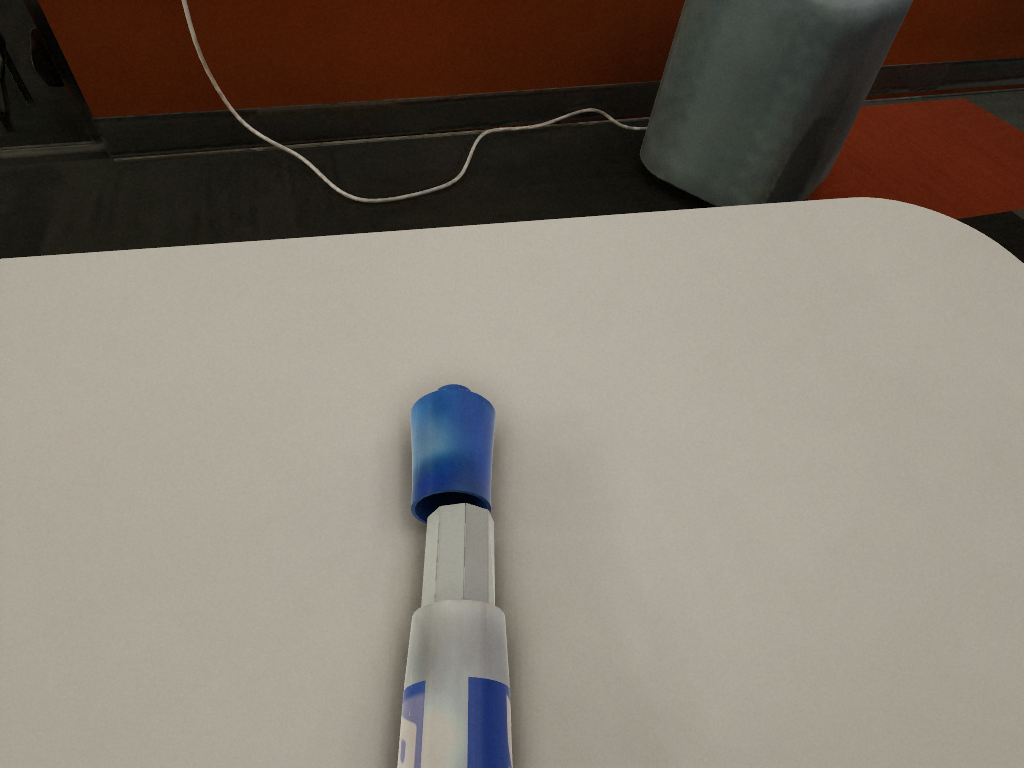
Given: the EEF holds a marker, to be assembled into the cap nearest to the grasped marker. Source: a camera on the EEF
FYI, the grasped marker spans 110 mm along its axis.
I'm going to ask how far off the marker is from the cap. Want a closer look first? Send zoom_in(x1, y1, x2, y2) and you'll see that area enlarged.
zoom_in(300, 478, 590, 768)
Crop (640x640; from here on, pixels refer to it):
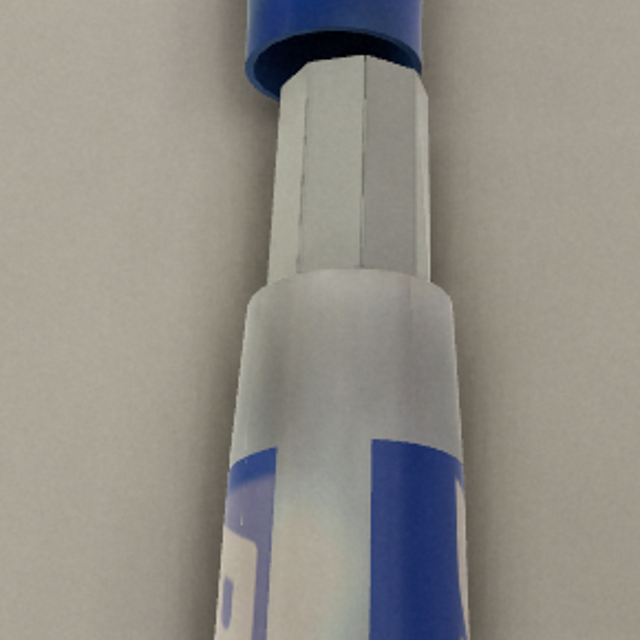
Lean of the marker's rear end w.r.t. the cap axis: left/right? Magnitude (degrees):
1 degree left
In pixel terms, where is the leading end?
(355,92)
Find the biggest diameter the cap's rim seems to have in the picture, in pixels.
159
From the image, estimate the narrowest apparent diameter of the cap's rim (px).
75
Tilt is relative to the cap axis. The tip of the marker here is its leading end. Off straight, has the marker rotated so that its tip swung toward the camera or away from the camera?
Away from the camera
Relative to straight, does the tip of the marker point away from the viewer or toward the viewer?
away
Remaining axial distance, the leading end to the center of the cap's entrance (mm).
2.3 mm
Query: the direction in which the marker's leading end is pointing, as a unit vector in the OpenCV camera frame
[-0.04, -0.74, 0.67]
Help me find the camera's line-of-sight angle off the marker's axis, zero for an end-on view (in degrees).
61
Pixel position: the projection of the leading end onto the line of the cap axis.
(333,94)
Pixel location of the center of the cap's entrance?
(333,70)
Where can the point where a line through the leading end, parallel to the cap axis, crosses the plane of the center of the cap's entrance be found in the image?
(355,68)
